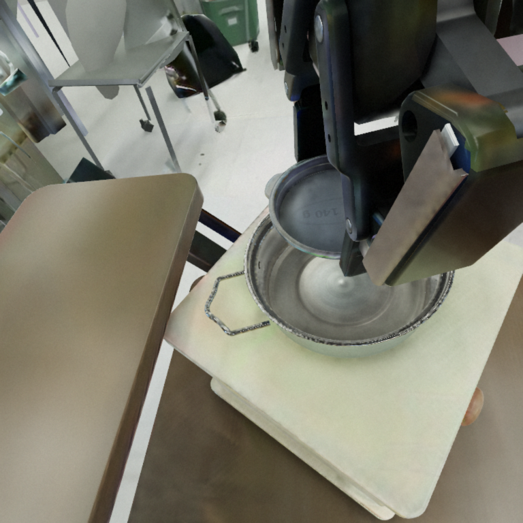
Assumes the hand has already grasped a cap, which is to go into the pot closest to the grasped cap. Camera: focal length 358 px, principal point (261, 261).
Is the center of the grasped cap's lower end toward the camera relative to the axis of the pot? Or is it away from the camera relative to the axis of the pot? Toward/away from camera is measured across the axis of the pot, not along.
away
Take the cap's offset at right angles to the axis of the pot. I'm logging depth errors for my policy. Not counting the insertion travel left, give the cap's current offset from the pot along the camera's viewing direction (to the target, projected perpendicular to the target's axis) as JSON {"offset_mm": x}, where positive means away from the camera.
{"offset_mm": 17.2}
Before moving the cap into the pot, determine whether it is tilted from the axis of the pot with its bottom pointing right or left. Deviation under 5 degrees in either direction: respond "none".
none
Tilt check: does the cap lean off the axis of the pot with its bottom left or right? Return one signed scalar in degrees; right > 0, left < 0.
-3.0
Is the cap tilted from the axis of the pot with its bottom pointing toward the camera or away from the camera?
away
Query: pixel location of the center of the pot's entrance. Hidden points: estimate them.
(342, 250)
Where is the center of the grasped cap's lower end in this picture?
(336, 210)
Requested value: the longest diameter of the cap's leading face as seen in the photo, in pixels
121
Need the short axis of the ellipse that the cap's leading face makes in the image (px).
91
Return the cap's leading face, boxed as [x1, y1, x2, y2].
[278, 169, 398, 260]
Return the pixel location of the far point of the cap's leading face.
(336, 169)
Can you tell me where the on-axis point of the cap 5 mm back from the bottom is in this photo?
(337, 204)
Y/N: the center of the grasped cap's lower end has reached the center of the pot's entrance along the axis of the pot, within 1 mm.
no
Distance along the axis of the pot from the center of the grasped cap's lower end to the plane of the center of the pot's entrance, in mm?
10.5 mm
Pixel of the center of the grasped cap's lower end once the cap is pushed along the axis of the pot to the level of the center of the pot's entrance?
(337, 225)
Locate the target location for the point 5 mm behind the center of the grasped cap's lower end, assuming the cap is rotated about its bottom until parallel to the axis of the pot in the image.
(336, 203)
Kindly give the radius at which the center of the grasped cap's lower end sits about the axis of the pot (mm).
17.4
